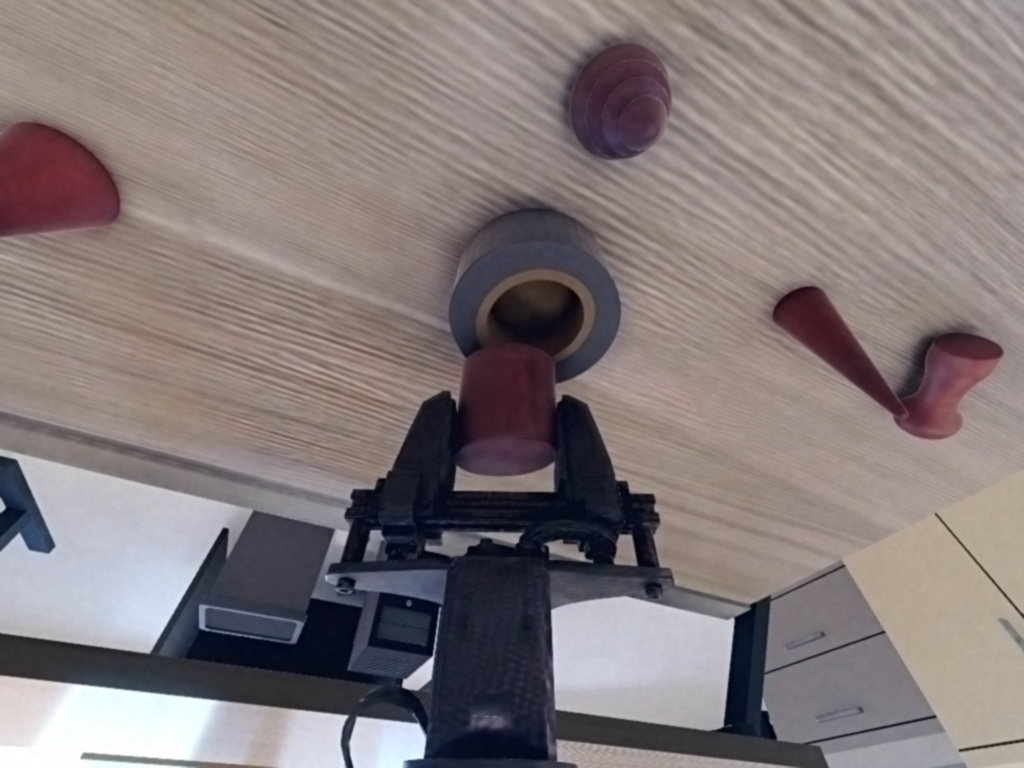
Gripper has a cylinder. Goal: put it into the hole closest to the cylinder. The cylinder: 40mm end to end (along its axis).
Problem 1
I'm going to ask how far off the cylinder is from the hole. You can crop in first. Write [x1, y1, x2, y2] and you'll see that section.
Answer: [360, 230, 630, 500]
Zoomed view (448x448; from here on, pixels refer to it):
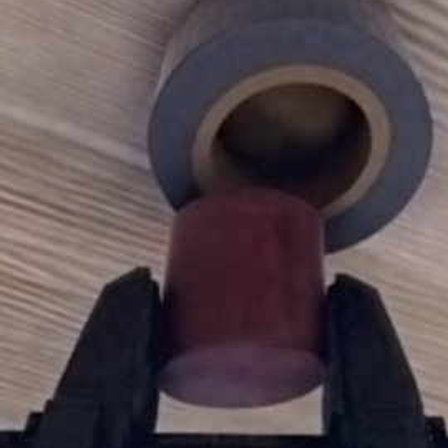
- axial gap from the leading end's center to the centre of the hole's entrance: 8.2 mm
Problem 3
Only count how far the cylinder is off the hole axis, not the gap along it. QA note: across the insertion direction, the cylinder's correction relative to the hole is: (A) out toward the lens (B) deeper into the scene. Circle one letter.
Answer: A
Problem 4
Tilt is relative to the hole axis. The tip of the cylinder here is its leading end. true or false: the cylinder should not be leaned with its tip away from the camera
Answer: false
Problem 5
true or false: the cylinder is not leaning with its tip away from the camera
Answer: true
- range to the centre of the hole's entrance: 17.5 cm
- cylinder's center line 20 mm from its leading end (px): x=242, y=301
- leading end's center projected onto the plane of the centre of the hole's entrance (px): x=245, y=213
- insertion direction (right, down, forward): [0.01, -0.65, 0.76]
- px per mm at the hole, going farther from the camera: 3.4
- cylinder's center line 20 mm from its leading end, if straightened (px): x=243, y=286
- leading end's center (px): x=244, y=232
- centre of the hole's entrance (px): x=289, y=155
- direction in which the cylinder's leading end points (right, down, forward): [0.02, -0.85, 0.53]
